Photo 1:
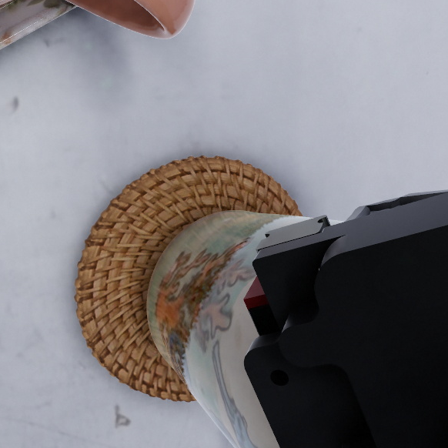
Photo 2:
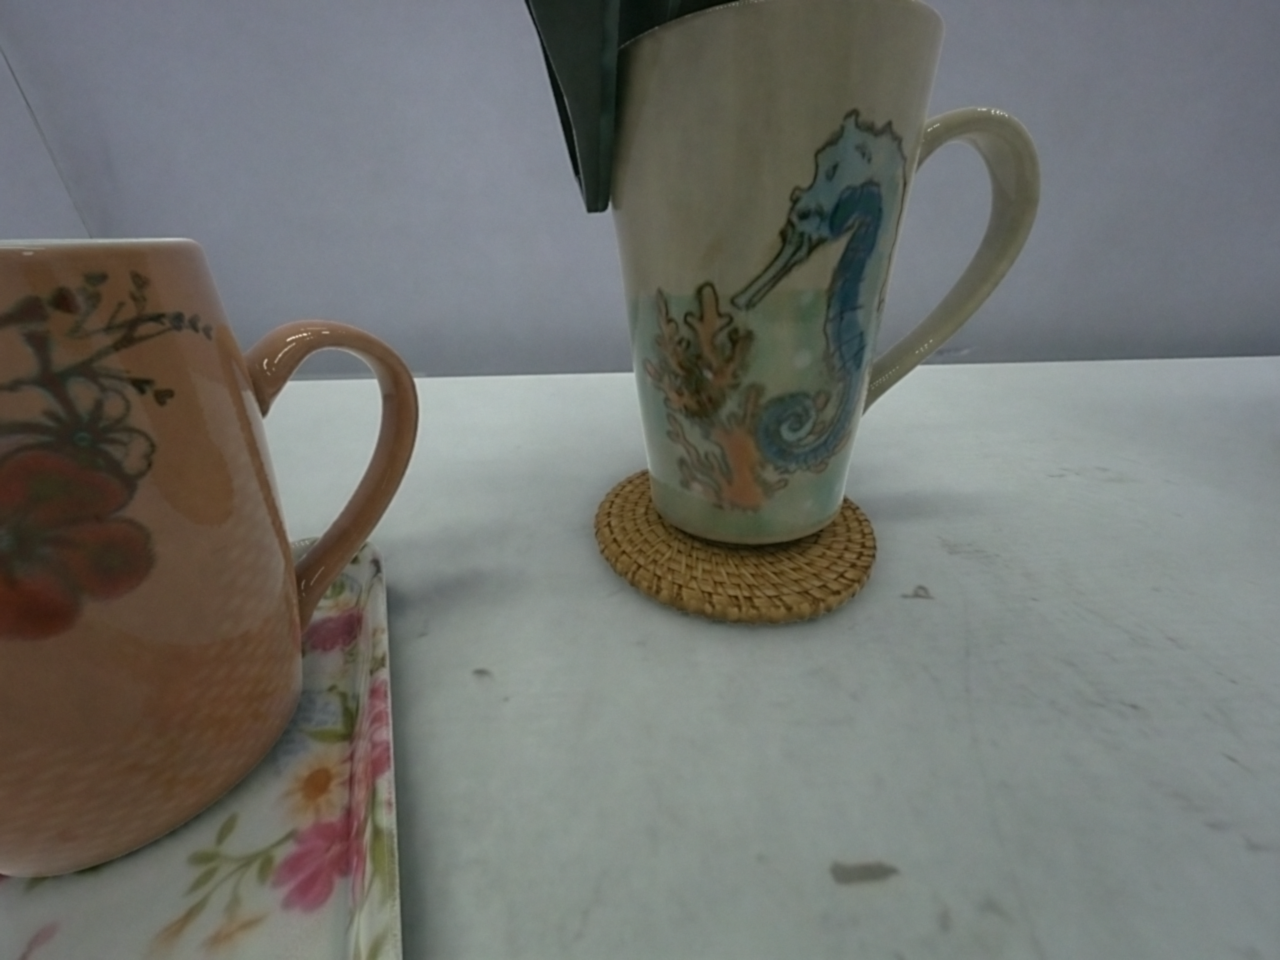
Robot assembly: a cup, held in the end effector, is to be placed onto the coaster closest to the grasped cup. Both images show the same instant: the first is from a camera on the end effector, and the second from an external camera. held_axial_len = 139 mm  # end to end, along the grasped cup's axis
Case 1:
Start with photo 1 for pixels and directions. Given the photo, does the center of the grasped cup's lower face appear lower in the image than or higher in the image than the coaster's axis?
Lower
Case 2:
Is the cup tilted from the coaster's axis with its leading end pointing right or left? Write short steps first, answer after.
Leading end at [229, 297]
10 mm back along its center line: [239, 302]
If it were straight, that would be at [239, 304]
The difference has a component of 0.8 px right
At about 2.21 px/mm, that's 0.8 / 2.21 = 0.4 mm
Its back end leans asin(0.4 / 10) = 2° that way, so its leading end points left
Answer: Left
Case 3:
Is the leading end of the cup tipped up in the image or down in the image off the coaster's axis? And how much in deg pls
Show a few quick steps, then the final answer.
Leading end at [229, 297]
10 mm back along its center line: [239, 302]
If it were straight, that would be at [239, 304]
The difference has a component of 1.5 px up in the image
At about 2.29 px/mm, that's 1.5 / 2.29 = 0.7 mm
Its back end leans asin(0.7 / 10) = 4° that way, so its leading end points down in the image
Answer: 4° down
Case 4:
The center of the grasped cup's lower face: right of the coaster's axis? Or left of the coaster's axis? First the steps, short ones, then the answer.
Leading end at [229, 297], coaster at [204, 287]
Gap along the axis ≈ 3.0 mm
Pushed straight on, it lands at [226, 295]
Its miss has a component of 22.4 px right
Scale that way ≈ 2.17 px/mm
Offset = 22.4 / 2.17 = 10.3 mm
Answer: Right
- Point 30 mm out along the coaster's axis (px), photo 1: [232, 309]
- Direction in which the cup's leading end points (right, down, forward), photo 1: [-0.39, -0.10, 0.91]
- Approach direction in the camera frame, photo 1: [-0.36, -0.17, 0.92]
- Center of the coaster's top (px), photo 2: [733, 513]
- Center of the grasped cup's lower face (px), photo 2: [742, 494]
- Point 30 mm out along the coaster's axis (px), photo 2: [741, 444]
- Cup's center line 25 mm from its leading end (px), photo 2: [744, 438]
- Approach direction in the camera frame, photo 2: [0.00, 0.88, 0.47]
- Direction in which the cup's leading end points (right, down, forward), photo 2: [0.07, 0.90, 0.44]
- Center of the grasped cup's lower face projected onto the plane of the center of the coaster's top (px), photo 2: [742, 500]
